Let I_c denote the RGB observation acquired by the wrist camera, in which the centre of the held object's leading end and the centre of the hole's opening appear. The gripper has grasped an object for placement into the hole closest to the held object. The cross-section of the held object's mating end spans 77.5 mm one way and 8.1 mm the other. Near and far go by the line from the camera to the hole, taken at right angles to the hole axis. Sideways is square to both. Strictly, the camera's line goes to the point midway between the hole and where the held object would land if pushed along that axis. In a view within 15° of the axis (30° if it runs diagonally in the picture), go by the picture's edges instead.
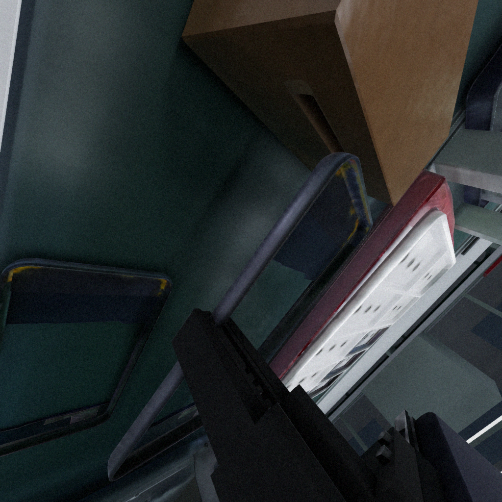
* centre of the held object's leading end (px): (360, 195)
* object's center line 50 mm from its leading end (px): (294, 281)
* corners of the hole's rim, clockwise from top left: (291, 92), (312, 95), (365, 188), (351, 183)
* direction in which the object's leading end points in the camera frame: [0.57, -0.81, -0.17]
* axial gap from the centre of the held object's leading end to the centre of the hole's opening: 10.8 mm
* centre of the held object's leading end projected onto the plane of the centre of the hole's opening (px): (376, 173)
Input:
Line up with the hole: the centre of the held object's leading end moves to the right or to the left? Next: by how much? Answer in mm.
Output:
left, 18.2 mm
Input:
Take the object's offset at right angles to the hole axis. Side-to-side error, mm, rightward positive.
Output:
18.2 mm
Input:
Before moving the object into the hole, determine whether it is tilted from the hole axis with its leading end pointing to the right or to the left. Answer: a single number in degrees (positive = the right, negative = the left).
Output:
3
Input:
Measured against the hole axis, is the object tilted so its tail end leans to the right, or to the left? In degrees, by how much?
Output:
left, 3°
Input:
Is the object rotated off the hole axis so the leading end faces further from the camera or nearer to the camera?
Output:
further
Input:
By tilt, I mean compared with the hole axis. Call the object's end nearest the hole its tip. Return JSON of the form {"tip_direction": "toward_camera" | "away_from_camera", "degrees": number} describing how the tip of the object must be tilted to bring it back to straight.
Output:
{"tip_direction": "toward_camera", "degrees": 7}
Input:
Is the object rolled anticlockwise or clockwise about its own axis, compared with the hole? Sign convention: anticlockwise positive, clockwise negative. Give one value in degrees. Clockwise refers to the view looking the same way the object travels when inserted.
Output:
0
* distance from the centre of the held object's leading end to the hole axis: 18.2 mm
